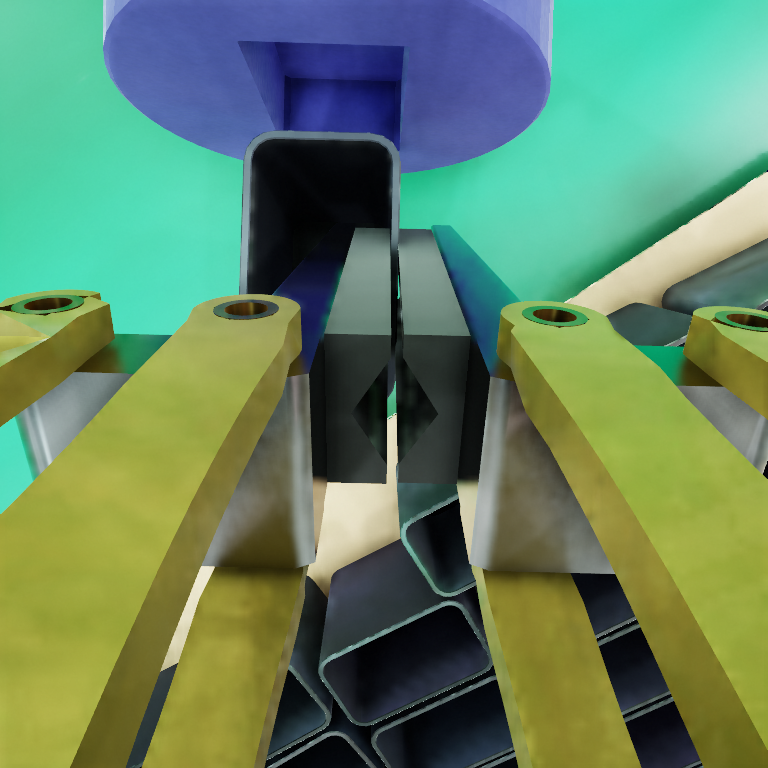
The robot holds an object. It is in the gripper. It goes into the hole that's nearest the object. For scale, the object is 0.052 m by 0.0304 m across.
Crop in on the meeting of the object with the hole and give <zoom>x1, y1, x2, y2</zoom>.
<zoom>210, 0, 530, 320</zoom>
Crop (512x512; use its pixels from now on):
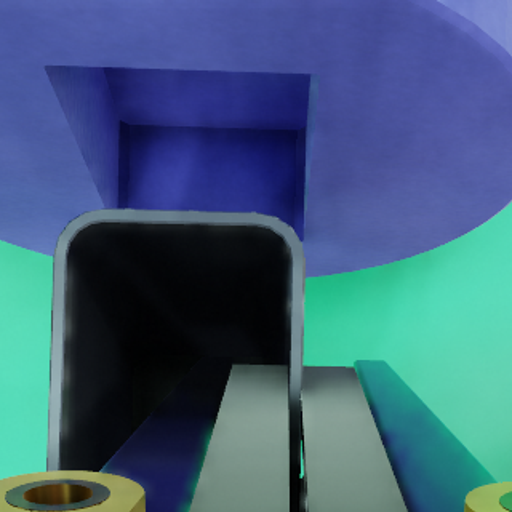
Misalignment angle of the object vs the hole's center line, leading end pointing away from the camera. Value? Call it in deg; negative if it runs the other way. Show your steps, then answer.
If it were straight, the object would be seen about 73° from end-on
It's seen about 69° from end-on
Its back end leans 73 - 69 = 4° closer to the camera, so its leading end points farther from the camera
Answer: 4
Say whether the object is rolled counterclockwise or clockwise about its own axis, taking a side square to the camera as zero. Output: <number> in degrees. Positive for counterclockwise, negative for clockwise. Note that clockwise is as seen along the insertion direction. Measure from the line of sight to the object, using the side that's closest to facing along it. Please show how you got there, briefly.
Across its leading end, its midline runs from (110, 289) to (286, 294)
Square to the camera, that would run from (109, 286) to (285, 297)
So it's rolled about 5° counterclockwise
Answer: 5
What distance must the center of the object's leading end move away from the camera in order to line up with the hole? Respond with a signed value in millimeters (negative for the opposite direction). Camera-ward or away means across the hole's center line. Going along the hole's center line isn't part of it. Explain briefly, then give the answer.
Leading end at (198, 291), hole at (199, 172)
Gap along the axis ≈ 17.2 mm
Pushed straight in, it lands at (201, 174)
Its miss has a component of 1.5 px farther from the camera
Scale that way ≈ 3.0 px/mm
Offset = 1.5 / 3.0 = 0.5 mm
Answer: -0.5
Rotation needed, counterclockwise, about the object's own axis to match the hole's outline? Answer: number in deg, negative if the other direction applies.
0
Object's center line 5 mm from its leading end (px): (197, 325)
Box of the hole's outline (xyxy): [43, 65, 320, 244]
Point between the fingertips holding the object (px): (291, 441)
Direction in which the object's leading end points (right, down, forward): [0.02, -1.00, 0.03]
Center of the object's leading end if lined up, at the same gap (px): (196, 290)
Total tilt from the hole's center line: 4°
